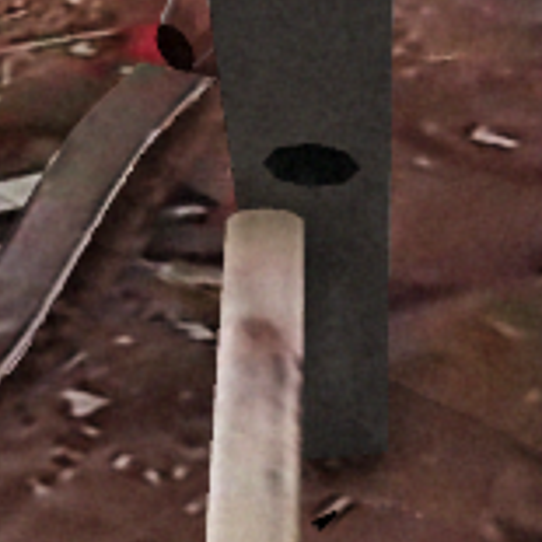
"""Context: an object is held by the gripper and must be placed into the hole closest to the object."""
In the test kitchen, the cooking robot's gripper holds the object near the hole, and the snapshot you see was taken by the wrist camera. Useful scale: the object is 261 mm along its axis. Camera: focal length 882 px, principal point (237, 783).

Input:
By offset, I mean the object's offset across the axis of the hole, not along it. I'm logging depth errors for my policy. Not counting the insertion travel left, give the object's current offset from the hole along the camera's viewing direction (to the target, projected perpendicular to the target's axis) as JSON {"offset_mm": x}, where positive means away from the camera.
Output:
{"offset_mm": 8.5}

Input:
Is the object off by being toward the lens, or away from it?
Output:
Away from the lens, 8.5 mm.

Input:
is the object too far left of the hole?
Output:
yes
